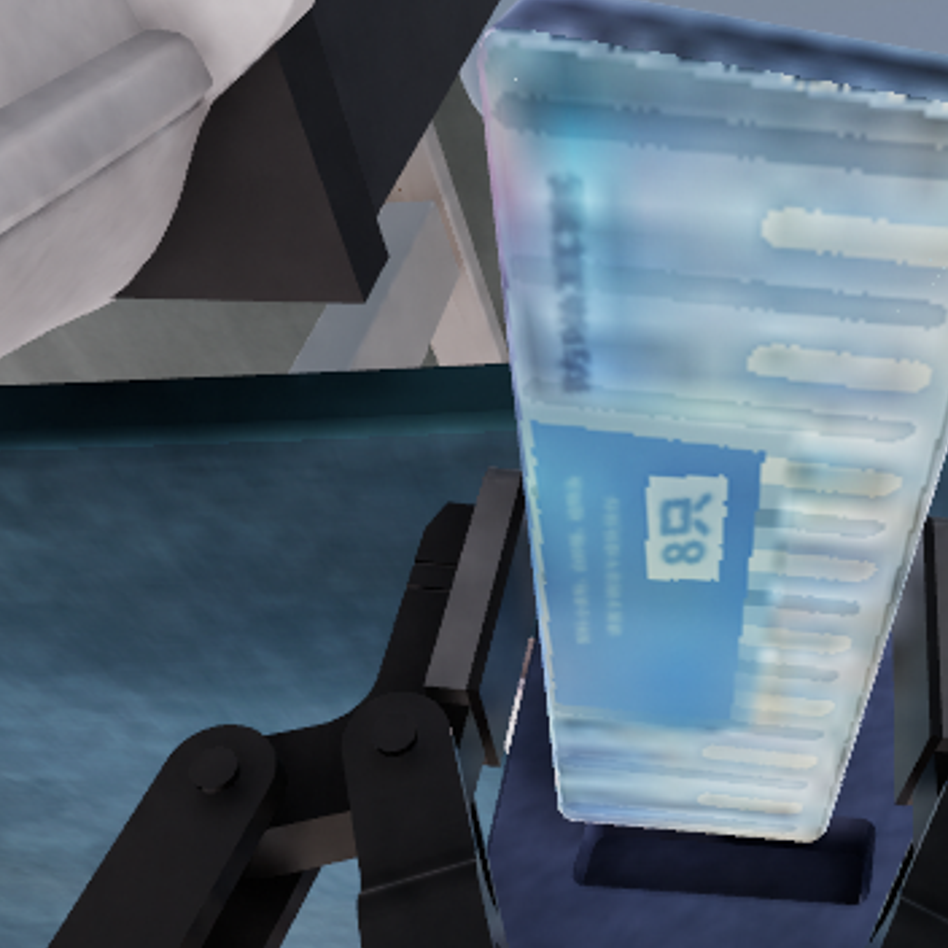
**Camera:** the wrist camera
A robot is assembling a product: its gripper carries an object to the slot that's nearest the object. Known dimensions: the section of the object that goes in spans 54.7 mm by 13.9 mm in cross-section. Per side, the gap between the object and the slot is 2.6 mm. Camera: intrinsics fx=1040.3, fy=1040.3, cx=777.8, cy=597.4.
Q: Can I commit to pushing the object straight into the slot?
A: No. Move the object 6.7 mm to the right and 8.6 mm nearer to the camera. Then slide it straight in.
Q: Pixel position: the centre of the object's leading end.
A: (700, 805)
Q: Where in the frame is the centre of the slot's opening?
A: (728, 850)
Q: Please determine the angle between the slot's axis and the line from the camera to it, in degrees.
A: 27
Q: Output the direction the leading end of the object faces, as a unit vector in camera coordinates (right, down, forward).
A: [-0.11, 0.65, 0.75]
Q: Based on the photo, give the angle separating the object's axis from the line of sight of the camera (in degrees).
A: 29
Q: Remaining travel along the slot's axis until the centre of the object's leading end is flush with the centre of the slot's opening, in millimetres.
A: 1.2 mm
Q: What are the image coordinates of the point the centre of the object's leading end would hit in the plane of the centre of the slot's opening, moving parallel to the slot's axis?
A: (700, 808)
